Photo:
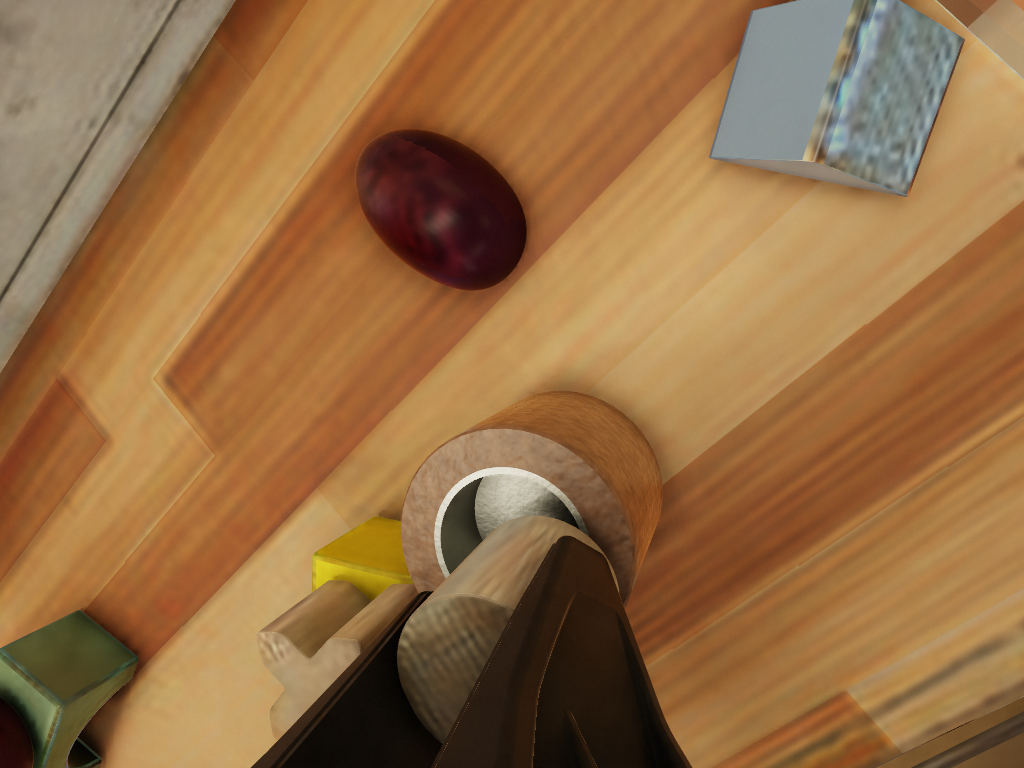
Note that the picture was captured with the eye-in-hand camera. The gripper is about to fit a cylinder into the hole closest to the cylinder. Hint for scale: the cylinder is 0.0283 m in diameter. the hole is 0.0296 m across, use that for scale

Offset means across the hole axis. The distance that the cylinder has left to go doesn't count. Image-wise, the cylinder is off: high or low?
Low
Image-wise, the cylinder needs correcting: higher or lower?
Higher
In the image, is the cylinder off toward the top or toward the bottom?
Bottom
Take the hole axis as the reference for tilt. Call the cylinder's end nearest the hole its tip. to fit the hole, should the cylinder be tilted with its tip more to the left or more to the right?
left
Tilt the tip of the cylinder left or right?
Left
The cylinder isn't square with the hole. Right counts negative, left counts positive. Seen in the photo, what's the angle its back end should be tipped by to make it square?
-1.9°
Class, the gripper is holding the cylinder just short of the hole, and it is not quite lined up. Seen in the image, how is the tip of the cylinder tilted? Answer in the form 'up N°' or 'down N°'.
up 3.0°
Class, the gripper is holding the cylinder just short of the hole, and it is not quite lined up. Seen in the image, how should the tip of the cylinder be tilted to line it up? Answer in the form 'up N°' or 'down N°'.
down 3.0°
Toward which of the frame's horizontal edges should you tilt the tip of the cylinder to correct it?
Toward the bottom edge
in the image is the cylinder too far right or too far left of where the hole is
too far right
